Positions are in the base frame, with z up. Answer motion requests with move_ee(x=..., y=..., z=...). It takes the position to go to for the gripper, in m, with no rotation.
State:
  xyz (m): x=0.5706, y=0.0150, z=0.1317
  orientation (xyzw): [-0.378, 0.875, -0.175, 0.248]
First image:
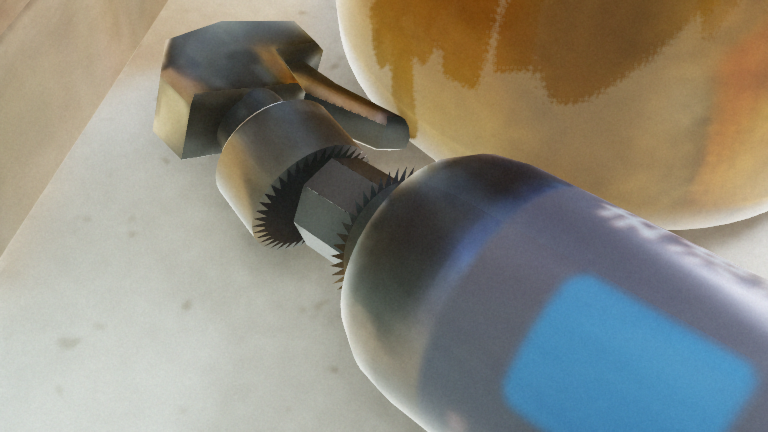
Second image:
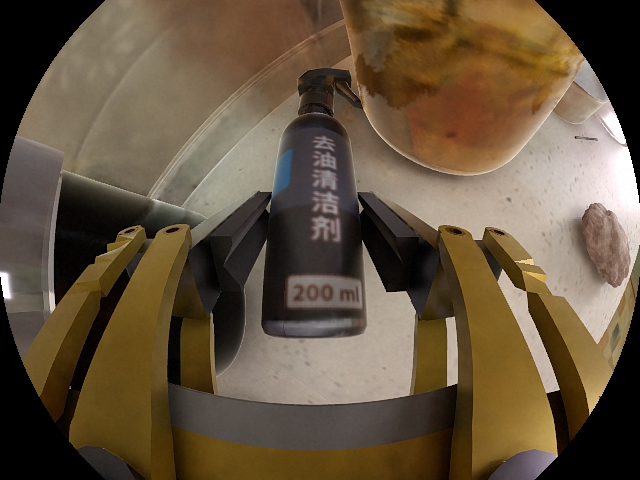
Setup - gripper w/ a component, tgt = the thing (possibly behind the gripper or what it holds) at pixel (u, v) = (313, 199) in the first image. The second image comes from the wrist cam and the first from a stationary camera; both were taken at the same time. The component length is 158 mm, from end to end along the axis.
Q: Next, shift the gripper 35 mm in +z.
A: move_ee(x=0.5706, y=0.0150, z=0.1667)
